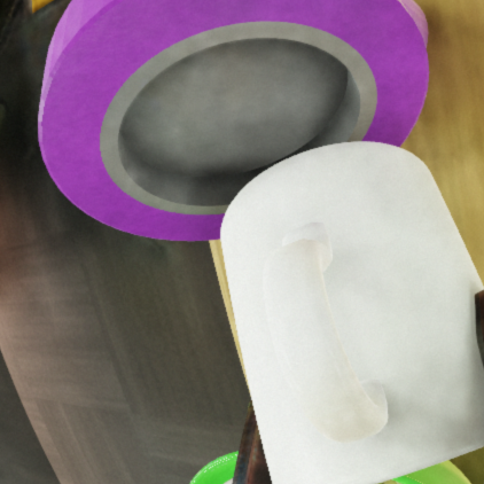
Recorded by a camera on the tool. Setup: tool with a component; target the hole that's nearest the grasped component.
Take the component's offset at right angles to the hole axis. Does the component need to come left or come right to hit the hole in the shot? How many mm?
Left, 17.5 mm

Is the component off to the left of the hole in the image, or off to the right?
It's off to the right.

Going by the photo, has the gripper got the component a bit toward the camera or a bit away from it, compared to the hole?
A bit away from the camera, 28.5 mm.

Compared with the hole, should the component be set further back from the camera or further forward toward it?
Further forward
